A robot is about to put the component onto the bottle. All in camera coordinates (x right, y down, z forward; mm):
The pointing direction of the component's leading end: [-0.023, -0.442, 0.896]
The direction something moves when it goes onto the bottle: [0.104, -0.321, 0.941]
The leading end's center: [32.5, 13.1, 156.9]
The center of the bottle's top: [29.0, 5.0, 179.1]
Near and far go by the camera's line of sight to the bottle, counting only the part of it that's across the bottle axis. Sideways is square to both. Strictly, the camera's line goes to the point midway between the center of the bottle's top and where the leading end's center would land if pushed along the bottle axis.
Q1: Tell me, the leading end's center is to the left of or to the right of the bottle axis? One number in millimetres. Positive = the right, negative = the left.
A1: 5.7

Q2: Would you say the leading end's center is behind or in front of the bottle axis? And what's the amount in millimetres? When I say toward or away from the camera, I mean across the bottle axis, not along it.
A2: Behind, 1.8 mm

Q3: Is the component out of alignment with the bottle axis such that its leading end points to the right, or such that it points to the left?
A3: Left

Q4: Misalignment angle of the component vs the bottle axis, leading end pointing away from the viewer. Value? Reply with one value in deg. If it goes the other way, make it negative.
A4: -9
